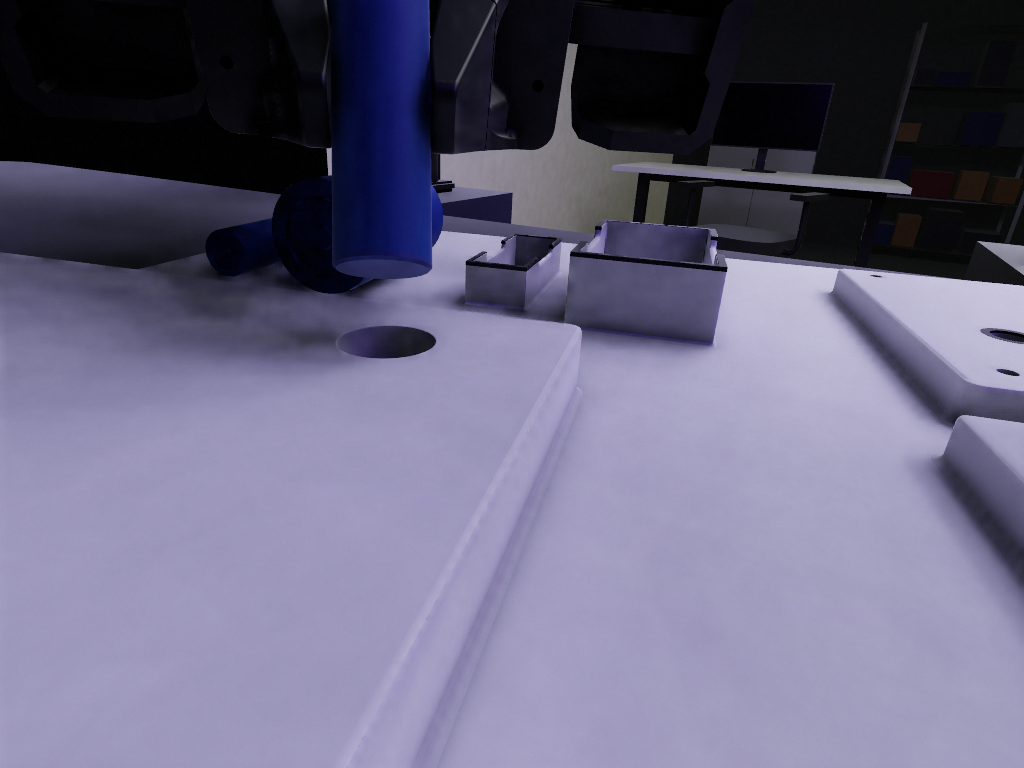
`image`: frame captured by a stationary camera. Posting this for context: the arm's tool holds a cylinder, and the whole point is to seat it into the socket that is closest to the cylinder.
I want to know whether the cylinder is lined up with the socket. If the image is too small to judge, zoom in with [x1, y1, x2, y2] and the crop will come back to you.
[80, 0, 680, 600]
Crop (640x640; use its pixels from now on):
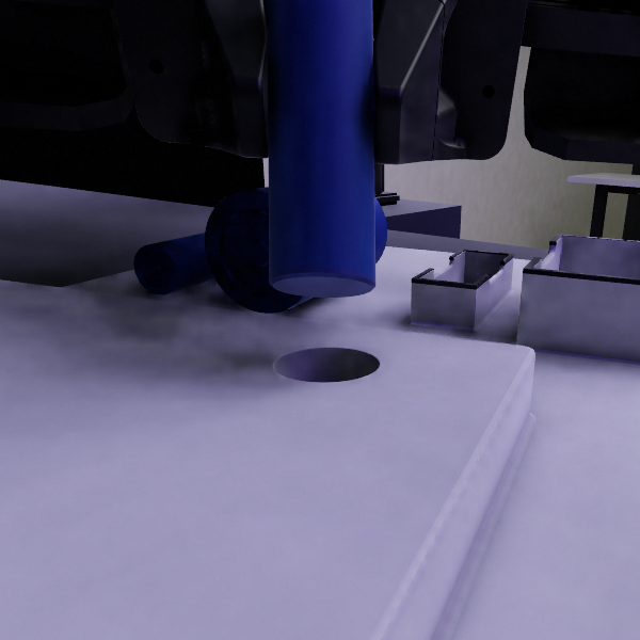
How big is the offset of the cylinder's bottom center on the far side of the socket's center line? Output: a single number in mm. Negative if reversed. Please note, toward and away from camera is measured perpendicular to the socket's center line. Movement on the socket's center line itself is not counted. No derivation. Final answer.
-0.3
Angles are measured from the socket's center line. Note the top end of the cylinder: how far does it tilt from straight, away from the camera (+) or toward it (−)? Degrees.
25°
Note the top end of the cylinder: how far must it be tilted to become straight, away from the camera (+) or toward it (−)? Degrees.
-25°
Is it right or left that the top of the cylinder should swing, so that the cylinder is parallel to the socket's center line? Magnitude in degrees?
left, 1 degree
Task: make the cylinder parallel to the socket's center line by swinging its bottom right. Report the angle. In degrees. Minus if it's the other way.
+1
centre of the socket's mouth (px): (327, 363)
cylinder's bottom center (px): (323, 287)
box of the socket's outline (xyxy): [273, 347, 379, 381]
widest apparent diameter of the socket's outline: 105 px
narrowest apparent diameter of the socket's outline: 34 px
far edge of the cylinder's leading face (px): (323, 298)
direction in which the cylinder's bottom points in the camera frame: [0.01, 1.00, -0.02]
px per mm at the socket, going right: 6.3
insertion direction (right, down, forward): [-0.05, 0.92, 0.40]
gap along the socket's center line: 12.4 mm
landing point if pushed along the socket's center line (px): (326, 363)
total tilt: 25 degrees
